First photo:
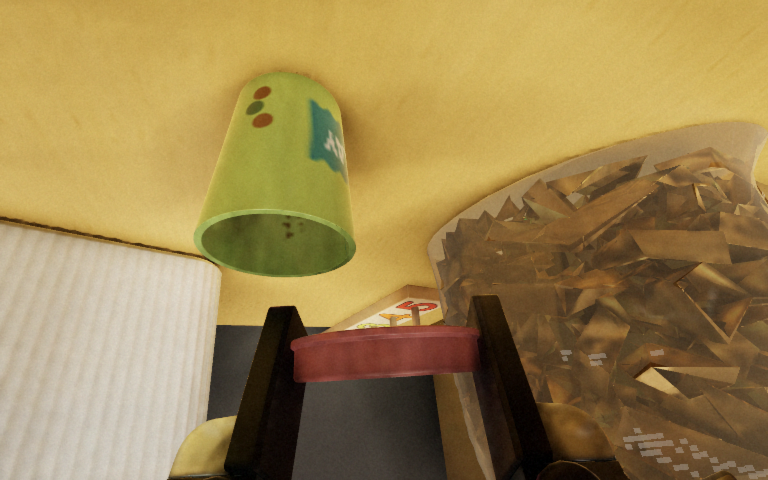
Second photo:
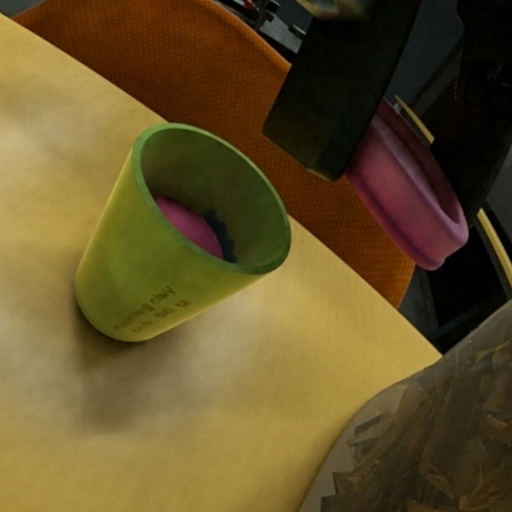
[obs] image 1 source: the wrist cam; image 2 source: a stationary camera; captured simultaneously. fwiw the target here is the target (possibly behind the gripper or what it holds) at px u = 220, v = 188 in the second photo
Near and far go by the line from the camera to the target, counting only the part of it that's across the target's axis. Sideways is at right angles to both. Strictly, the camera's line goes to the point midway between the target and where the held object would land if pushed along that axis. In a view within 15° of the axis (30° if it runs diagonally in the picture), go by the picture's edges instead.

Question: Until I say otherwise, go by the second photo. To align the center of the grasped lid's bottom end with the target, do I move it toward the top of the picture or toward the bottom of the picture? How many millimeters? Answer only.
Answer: 24.7 mm up
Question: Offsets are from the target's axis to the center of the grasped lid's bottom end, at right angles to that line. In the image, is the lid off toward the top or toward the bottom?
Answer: Bottom
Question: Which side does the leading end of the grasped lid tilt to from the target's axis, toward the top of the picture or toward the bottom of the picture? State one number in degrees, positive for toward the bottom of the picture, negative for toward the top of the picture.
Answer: -3
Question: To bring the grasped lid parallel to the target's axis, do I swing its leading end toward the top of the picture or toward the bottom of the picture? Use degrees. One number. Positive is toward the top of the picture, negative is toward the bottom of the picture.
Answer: -3
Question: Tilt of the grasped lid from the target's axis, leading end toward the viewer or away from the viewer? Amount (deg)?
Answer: 4 deg away
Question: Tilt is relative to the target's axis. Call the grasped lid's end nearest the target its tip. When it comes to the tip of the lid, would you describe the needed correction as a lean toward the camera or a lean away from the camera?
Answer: Toward
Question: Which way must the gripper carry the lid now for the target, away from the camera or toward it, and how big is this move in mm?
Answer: Toward the camera, 16.2 mm.
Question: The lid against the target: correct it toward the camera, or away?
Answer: toward the camera
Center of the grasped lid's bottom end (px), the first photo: x=385, y=338
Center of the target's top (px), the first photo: x=279, y=250
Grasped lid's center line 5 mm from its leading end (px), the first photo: x=386, y=358
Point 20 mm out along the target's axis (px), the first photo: x=273, y=318
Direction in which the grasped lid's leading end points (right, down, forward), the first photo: [-0.06, -0.93, 0.37]
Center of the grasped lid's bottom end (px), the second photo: x=384, y=174
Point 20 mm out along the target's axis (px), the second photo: x=273, y=125
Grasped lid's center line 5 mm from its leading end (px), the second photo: x=400, y=160
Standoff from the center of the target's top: 26.5 mm
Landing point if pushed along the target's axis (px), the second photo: x=310, y=240
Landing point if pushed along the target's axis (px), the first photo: x=379, y=249
